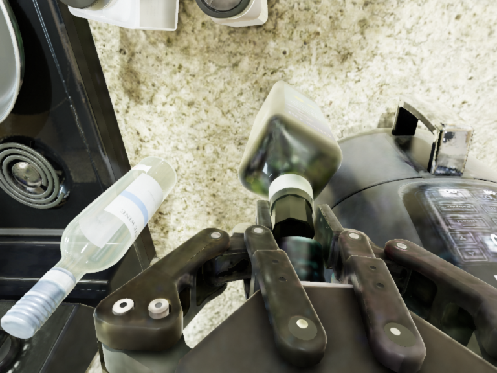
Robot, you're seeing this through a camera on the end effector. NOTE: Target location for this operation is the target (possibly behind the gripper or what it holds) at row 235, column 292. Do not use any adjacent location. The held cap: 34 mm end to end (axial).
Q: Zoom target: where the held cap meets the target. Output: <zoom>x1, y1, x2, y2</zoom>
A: <zoom>250, 180, 350, 280</zoom>
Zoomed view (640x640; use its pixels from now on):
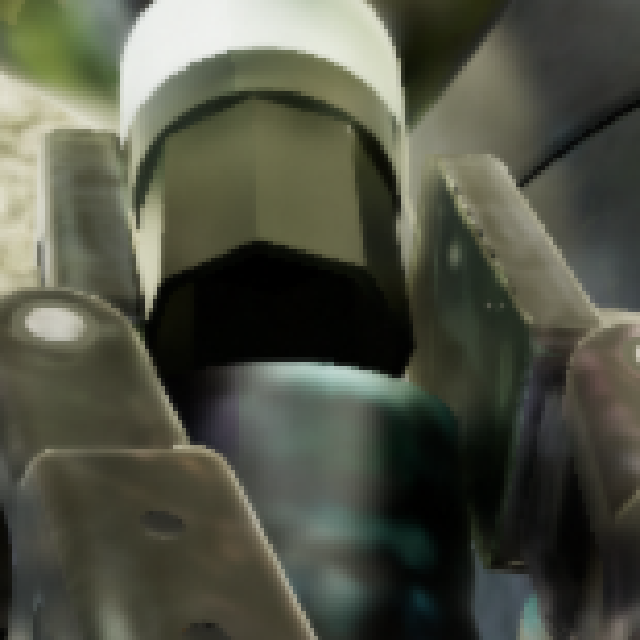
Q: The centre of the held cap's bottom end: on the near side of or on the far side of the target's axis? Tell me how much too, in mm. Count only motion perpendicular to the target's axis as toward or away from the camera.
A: 0.4 mm to the far side
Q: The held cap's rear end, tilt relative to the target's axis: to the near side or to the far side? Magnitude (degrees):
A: 27° to the far side
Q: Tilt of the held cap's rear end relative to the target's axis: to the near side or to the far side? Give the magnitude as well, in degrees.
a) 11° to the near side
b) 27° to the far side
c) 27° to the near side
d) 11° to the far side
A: b
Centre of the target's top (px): [270, 356]
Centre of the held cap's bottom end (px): [277, 438]
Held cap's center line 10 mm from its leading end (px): [282, 552]
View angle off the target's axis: 38°
